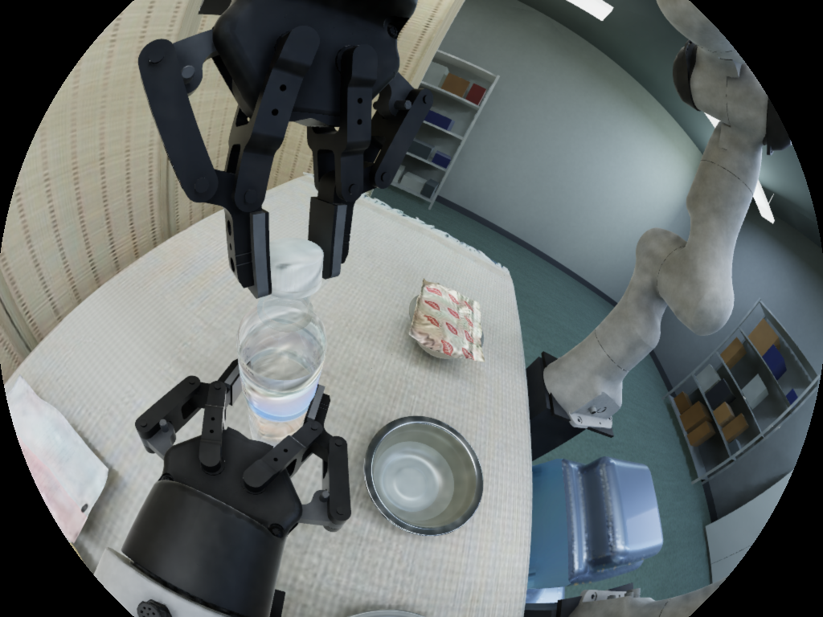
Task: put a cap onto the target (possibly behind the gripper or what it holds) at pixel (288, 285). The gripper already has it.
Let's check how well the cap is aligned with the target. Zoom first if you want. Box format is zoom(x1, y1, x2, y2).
zoom(250, 250, 350, 350)
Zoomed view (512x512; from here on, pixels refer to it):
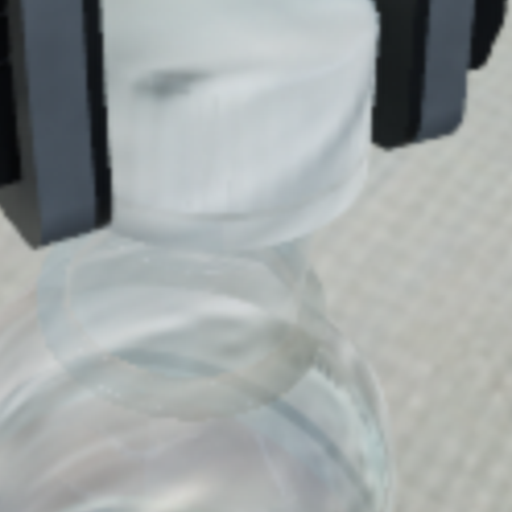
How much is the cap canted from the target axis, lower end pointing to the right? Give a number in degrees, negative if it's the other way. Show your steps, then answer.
Lower end at (210, 157)
10 mm back along its center line: (212, 64)
If it were straight, that would be at (225, 73)
The difference has a component of 14.4 px to the left
At about 10.76 px/mm, that's 14.4 / 10.76 = 1.3 mm
Its back end leans asin(1.3 / 10) = 7° that way, so its lower end points to the right
Answer: 7
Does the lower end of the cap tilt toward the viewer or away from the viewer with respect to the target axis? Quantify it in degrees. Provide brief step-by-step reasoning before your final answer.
If it were straight, the cap would be seen about 50° from end-on
It's seen about 58° from end-on
Its back end leans 58 - 50 = 8° away from the viewer, so its lower end points toward the viewer
Answer: toward, 8°
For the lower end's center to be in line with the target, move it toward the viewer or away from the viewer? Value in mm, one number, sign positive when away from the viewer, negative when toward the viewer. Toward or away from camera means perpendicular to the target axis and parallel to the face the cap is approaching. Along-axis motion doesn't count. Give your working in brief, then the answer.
Lower end at (210, 157), target at (198, 182)
Gap along the axis ≈ 5.2 mm
Pushed straight on, it lands at (203, 197)
Its miss has a component of 13.7 px toward the viewer
Scale that way ≈ 6.75 px/mm
Offset = 13.7 / 6.75 = 2.0 mm
Answer: 2.0
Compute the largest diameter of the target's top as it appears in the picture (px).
249 px
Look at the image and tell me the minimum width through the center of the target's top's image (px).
166 px
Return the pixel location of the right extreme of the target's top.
(322, 202)
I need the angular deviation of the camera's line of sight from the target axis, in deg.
49°
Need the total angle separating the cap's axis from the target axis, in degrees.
10°
